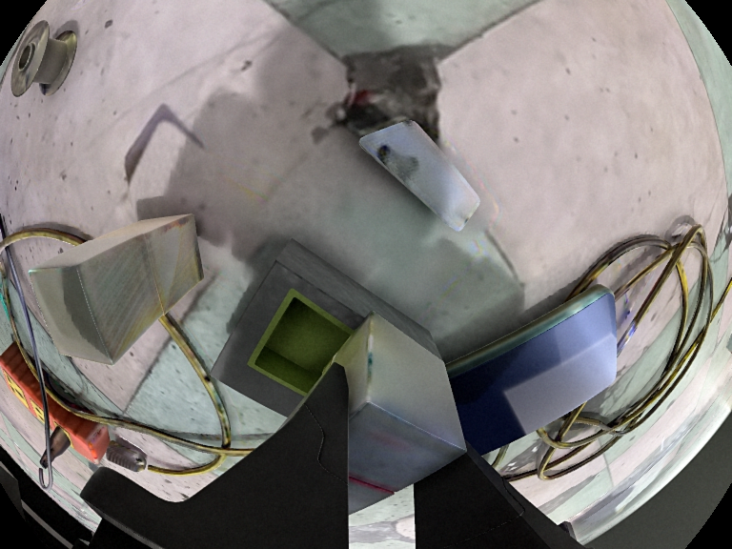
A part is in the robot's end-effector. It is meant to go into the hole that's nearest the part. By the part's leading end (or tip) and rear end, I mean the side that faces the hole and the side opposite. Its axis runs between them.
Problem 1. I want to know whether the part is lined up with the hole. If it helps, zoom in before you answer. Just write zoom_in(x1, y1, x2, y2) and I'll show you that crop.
zoom_in(190, 139, 600, 549)
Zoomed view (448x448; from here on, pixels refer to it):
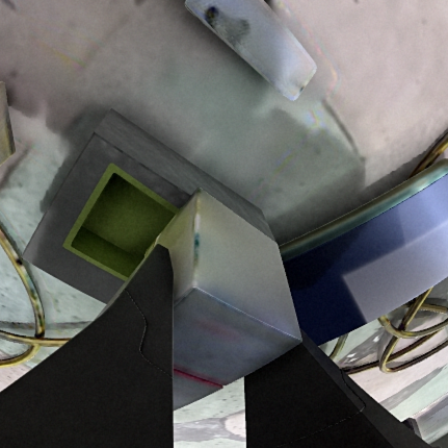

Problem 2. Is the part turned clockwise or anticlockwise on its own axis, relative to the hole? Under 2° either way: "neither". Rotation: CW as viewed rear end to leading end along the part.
neither

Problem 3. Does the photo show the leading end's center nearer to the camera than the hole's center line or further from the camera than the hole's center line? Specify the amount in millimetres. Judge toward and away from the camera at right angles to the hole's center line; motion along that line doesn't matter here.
2.3 mm nearer

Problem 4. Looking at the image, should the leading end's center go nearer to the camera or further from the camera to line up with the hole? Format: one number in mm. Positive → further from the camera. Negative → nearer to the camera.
+2.3

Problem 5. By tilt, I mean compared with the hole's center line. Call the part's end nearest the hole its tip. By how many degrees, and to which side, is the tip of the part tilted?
5.6° to the right

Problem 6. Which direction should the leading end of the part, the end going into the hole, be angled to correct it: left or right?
left
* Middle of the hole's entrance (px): (136, 239)
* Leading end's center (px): (211, 247)
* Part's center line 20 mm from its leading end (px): (212, 288)
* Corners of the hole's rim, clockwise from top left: (113, 172), (213, 233), (155, 291), (65, 243)
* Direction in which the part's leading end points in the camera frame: [0.04, -0.38, 0.92]
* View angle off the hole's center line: 38.5°
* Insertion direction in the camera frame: [-0.06, -0.36, 0.93]
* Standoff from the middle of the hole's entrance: 7.4 mm
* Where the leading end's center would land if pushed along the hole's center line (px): (209, 234)
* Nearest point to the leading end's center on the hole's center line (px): (134, 252)
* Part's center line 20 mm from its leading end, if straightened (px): (218, 287)
